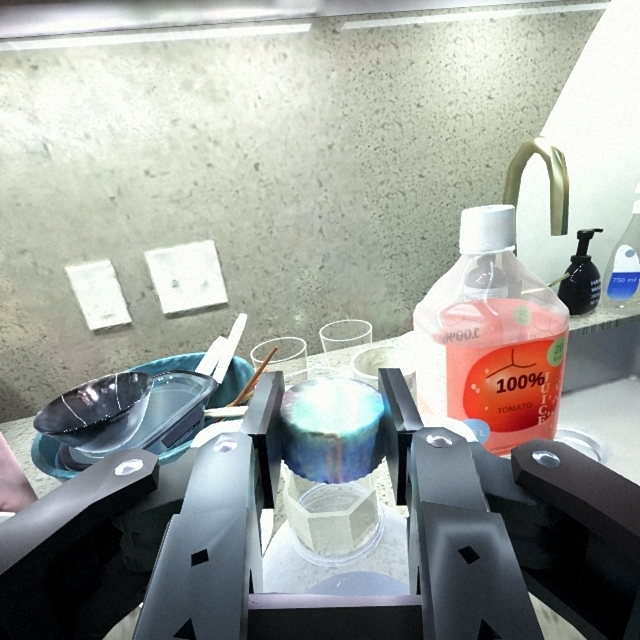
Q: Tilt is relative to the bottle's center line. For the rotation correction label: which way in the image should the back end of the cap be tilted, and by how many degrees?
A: Left, 6.3°

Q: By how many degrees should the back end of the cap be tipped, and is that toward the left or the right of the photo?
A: 6.3°, toward the left.

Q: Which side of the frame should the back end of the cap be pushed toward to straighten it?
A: Left

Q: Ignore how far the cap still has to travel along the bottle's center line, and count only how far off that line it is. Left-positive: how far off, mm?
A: -2.6 mm

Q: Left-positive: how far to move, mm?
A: 2.6 mm

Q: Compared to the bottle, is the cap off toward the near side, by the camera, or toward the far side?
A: Toward the far side, 9.8 mm.

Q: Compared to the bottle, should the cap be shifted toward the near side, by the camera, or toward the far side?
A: Toward the near side, 9.8 mm.

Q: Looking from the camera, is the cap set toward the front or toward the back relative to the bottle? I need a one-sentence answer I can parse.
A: It is set toward the back.
